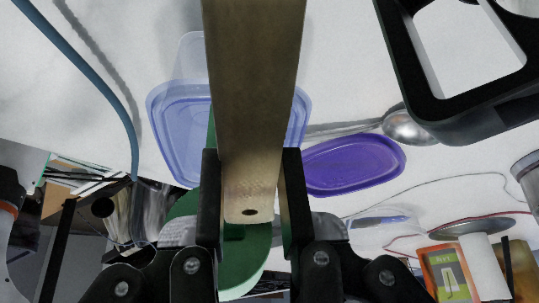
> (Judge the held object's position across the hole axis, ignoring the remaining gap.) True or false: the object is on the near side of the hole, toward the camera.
False
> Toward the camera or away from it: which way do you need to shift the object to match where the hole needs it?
Toward
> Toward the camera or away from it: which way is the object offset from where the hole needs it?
Away
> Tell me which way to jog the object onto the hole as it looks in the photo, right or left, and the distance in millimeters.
Left, 18.2 millimeters
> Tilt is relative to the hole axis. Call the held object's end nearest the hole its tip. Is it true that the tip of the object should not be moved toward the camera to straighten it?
Yes
